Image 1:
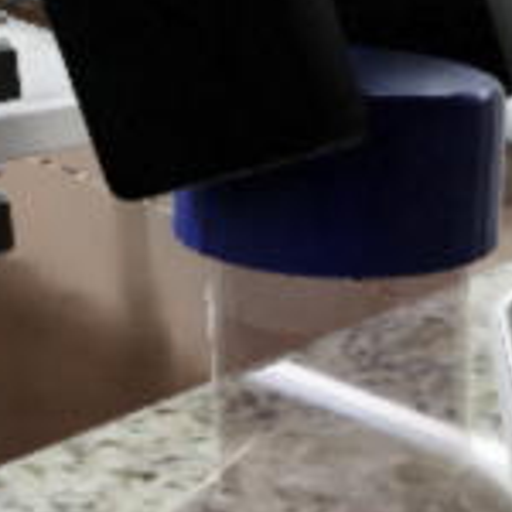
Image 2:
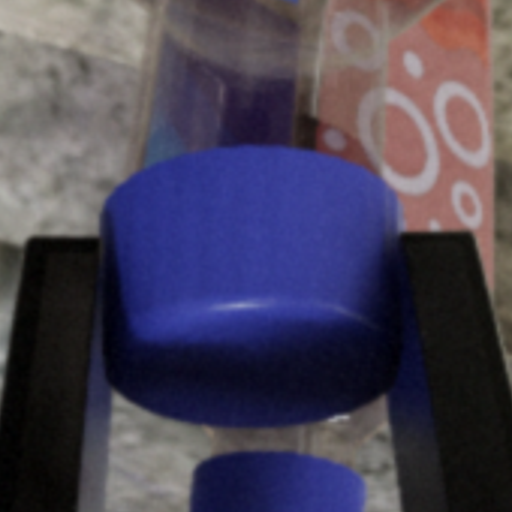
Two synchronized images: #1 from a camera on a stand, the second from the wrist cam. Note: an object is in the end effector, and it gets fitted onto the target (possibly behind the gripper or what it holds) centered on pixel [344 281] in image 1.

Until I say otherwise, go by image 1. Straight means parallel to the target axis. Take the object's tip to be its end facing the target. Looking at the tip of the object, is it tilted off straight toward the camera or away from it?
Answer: Toward
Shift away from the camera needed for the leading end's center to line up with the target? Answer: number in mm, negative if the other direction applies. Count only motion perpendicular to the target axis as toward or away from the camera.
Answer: 0.3
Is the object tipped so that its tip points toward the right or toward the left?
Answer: Its tip points toward the left.
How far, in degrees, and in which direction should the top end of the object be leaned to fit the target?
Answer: 4° to the left
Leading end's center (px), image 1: (342, 230)
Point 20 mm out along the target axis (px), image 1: (339, 93)
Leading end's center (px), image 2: (252, 226)
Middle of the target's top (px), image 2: (259, 179)
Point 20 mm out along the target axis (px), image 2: (241, 351)
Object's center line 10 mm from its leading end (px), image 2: (253, 314)
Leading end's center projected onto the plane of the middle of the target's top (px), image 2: (257, 179)
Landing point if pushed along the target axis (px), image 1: (344, 282)
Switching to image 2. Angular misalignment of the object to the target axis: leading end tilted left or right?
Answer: Left
